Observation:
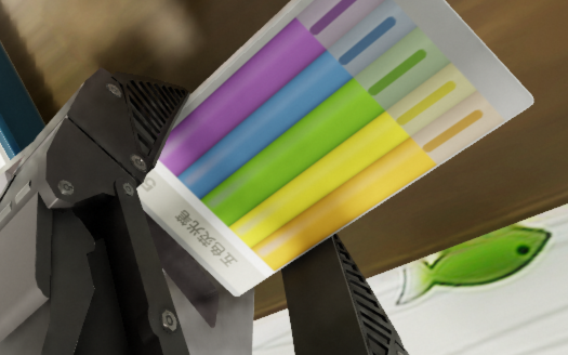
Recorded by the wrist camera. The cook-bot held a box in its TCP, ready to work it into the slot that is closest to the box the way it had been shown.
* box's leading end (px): [175, 229]
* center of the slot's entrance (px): [163, 245]
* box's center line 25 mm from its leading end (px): [214, 198]
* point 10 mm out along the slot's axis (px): [180, 237]
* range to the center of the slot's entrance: 19.4 cm
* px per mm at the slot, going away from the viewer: 1.2
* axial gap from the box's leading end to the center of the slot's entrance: 9 mm
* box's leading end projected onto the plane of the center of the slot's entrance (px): [159, 237]
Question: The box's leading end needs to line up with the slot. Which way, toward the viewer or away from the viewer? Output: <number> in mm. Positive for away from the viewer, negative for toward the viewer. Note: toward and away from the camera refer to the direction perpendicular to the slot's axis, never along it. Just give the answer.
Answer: 1
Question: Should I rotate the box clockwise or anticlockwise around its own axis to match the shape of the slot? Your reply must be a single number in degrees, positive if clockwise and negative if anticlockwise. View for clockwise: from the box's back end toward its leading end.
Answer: -0.3
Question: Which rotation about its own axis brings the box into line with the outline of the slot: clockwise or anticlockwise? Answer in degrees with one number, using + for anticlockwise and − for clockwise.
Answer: 0.3
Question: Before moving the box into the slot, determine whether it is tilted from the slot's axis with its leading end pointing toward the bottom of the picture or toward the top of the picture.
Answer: down
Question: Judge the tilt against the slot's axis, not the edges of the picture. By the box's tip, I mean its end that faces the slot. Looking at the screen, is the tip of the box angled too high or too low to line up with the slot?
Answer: Too low
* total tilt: 10.1°
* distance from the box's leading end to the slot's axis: 4 mm
